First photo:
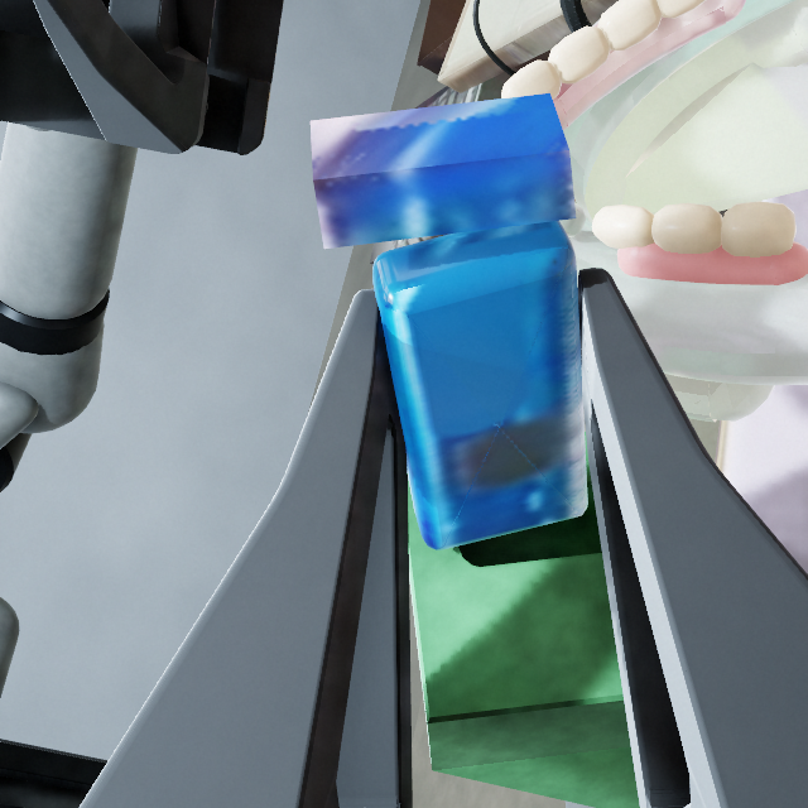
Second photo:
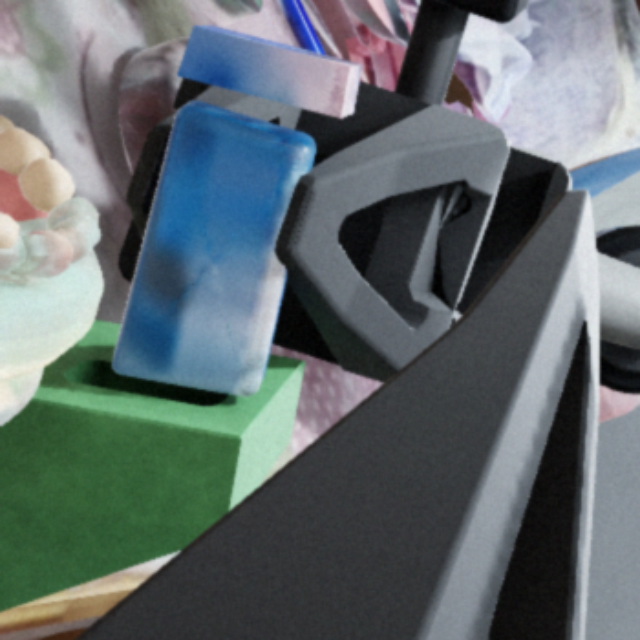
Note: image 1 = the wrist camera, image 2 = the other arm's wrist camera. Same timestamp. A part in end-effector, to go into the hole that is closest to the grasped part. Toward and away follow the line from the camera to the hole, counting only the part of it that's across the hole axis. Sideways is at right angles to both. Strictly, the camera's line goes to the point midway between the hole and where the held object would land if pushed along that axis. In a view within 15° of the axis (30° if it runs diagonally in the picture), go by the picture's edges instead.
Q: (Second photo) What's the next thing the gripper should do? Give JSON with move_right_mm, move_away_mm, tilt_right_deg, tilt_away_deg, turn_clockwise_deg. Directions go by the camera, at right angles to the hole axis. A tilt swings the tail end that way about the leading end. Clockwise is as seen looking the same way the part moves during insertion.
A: {"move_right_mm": -6.2, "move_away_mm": 3.2, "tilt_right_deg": -1, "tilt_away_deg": 1, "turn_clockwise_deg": 7}

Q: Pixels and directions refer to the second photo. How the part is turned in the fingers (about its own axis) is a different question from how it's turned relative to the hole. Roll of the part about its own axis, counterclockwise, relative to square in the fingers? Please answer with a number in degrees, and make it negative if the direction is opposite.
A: 13
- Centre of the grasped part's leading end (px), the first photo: [500, 512]
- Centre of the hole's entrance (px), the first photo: [545, 521]
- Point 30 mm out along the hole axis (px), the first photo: [558, 396]
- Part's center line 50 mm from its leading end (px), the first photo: [498, 266]
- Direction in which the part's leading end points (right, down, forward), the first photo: [0.08, 0.64, 0.76]
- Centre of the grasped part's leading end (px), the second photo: [187, 382]
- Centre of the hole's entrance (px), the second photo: [150, 382]
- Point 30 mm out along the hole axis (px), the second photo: [174, 229]
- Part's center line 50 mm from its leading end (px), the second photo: [237, 122]
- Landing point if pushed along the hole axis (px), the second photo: [185, 392]
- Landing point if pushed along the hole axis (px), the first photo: [499, 520]
